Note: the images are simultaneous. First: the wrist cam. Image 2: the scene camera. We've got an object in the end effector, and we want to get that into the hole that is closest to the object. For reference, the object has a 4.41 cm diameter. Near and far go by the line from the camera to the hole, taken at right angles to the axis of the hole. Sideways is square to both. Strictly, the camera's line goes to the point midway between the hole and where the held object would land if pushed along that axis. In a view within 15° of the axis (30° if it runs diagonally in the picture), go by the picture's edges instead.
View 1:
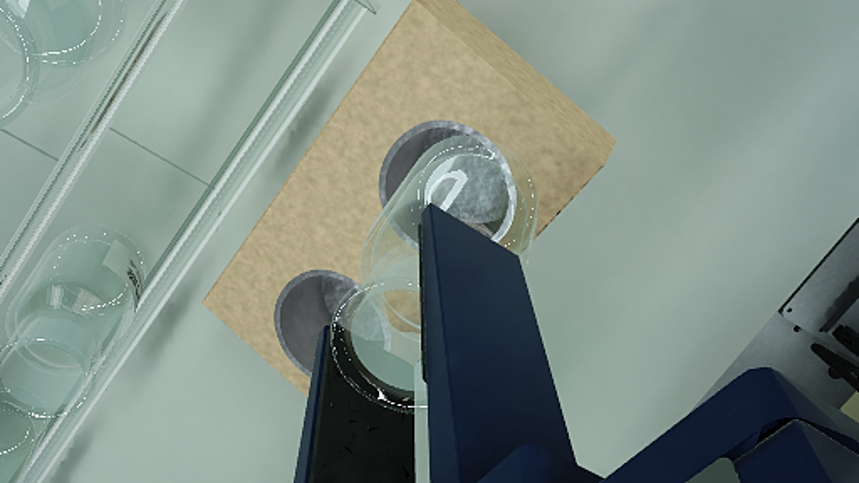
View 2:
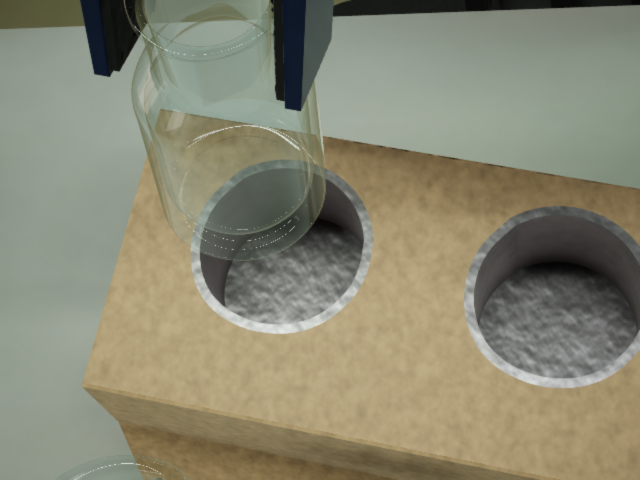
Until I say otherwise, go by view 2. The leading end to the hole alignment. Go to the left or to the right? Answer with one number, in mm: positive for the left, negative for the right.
-3.1

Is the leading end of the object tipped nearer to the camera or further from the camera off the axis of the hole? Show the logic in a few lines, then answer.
Leading end at (243, 191)
50 mm back along its center line: (223, 88)
If it were straight, that would be at (209, 114)
The difference has a component of 19.0 px further from the camera
At about 3.77 px/mm, that's 19.0 / 3.77 = 5.0 mm
Its back end leans asin(5.0 / 50) = 6° that way, so its leading end points nearer to the camera
Final answer: Nearer

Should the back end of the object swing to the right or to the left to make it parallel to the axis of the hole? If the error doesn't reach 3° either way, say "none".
Left

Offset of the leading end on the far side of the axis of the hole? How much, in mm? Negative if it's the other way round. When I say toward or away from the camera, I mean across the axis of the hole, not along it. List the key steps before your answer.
View 2: leading end at (243, 191), hole at (280, 245)
View 1: leading end at (471, 198), hole at (445, 192)
Let g be the gap along the axis, d the offset away from view 2's camera, and s the offset to the right in view 2
s ≈ -3.1 mm
In view 2 it looks 17.2 mm out along the axis: 0.36 g + 0.93 d + 0.01 s = 17.2
In view 1 it looks -5.4 mm out along the axis: 0.39 g - 0.65 d + 0.65 s = -5.4
Solving: g = 13.5 mm, d = 13.3 mm
Final answer: +13.3

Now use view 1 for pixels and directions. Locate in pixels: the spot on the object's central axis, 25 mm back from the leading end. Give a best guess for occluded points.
(457, 230)

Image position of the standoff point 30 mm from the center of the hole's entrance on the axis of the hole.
(416, 216)

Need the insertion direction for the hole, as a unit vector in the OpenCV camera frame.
[0.32, -0.31, 0.90]

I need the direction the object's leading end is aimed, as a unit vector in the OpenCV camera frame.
[0.22, -0.43, 0.88]

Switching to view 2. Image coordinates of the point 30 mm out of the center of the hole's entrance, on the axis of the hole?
(263, 206)

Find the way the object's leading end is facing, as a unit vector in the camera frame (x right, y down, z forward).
[0.06, 0.46, 0.88]

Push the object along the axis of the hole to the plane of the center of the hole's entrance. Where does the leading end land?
(252, 209)

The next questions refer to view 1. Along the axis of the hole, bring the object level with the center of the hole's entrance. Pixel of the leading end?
(482, 188)
